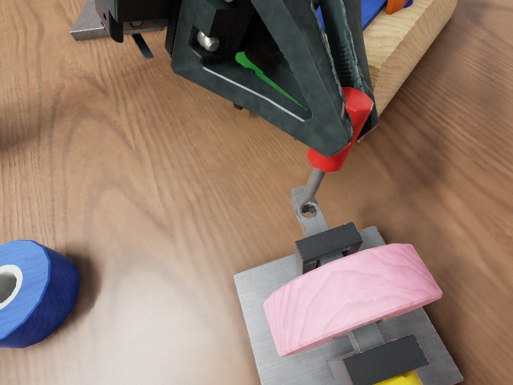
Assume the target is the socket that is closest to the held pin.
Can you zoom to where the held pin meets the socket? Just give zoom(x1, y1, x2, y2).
zoom(250, 150, 350, 250)
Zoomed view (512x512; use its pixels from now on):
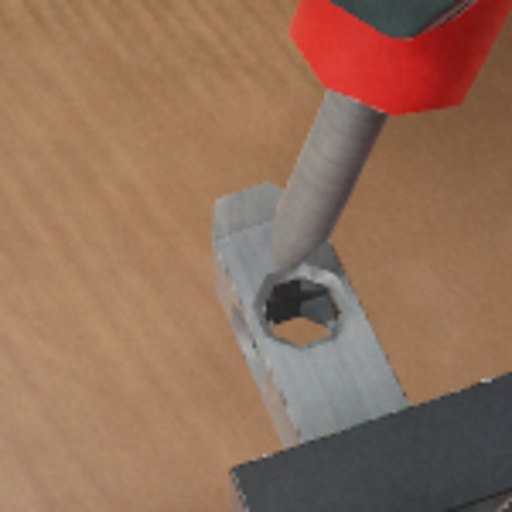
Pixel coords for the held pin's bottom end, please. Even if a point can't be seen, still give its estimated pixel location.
[285, 263]
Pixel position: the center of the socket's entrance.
[301, 306]
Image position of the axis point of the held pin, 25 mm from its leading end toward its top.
[371, 73]
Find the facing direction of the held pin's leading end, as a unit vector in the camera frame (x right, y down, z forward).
[-0.16, 0.66, 0.74]
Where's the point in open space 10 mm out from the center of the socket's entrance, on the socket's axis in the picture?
[304, 257]
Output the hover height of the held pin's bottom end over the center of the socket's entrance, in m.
0.0047 m
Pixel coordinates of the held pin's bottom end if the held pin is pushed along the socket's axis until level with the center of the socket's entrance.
[284, 285]
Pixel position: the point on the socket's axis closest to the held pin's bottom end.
[303, 283]
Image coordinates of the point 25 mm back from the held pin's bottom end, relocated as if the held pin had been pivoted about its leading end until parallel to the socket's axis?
[290, 117]
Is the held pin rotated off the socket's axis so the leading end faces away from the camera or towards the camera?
towards
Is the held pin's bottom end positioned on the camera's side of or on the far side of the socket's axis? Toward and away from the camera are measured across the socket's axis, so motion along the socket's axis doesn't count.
far side
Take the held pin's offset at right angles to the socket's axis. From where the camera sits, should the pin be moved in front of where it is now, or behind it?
in front
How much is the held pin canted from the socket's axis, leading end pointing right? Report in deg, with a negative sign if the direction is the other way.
-15.1
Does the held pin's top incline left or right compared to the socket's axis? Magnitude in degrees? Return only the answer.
right, 15.1 deg
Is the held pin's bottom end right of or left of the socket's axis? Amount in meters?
left, 0.0017 m
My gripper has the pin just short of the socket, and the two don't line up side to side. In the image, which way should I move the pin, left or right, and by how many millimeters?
Right, 1.7 mm
